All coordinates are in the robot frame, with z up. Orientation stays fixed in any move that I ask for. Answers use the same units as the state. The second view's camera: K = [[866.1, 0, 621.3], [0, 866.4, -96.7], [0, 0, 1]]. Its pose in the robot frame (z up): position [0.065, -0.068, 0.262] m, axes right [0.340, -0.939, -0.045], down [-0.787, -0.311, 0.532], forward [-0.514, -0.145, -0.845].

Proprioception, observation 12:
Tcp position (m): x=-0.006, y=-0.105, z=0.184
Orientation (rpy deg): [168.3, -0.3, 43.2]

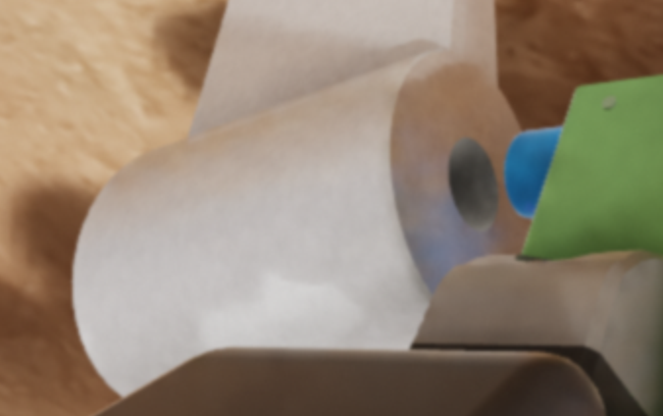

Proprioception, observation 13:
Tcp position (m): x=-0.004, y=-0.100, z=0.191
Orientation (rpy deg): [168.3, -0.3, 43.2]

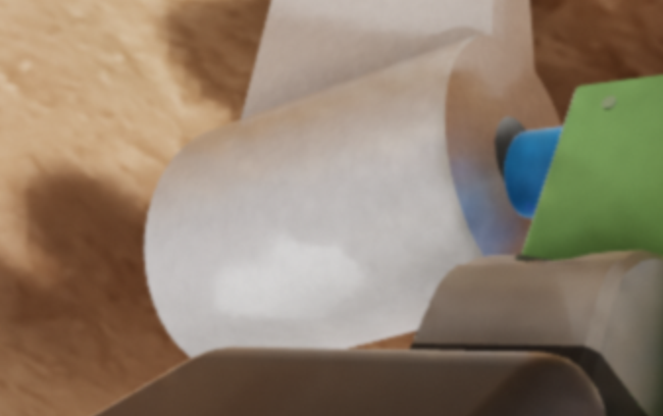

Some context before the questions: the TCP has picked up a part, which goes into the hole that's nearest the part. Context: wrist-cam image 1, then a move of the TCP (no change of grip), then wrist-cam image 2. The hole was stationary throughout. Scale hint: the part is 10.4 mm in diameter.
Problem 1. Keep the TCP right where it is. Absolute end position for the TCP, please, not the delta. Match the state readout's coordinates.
x=-0.004, y=-0.100, z=0.191
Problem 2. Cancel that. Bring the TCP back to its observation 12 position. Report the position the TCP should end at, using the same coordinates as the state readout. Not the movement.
x=-0.006, y=-0.105, z=0.184
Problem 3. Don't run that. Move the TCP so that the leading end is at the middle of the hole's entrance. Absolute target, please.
x=-0.006, y=-0.100, z=0.187
